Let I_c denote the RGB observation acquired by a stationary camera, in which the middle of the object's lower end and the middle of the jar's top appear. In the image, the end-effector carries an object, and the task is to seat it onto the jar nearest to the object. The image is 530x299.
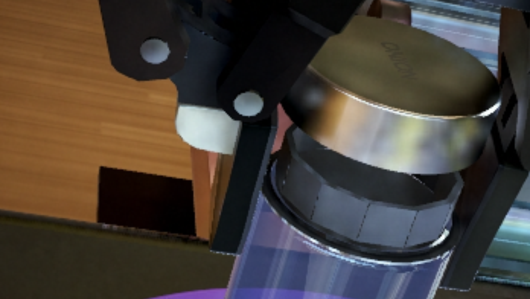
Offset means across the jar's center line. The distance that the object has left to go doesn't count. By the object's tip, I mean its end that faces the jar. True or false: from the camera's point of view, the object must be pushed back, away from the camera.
False

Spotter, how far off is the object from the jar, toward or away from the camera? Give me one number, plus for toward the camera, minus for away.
-5.3 mm

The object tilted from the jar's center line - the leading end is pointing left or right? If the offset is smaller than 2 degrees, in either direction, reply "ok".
ok

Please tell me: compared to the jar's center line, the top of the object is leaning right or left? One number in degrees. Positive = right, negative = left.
-1

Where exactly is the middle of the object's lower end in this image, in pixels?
(381, 116)

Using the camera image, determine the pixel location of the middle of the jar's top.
(374, 156)

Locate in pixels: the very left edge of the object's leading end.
(280, 83)

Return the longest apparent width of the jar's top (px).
184 px

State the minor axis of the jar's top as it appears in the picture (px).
86 px

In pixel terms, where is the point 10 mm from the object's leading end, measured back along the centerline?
(395, 73)

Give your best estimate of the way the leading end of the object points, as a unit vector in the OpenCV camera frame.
[-0.24, 0.83, 0.50]

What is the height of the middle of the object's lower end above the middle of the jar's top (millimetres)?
6.5 mm

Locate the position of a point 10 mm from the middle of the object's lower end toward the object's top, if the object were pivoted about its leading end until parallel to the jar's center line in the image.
(395, 73)

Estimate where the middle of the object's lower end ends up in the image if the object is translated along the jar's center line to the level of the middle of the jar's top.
(372, 143)
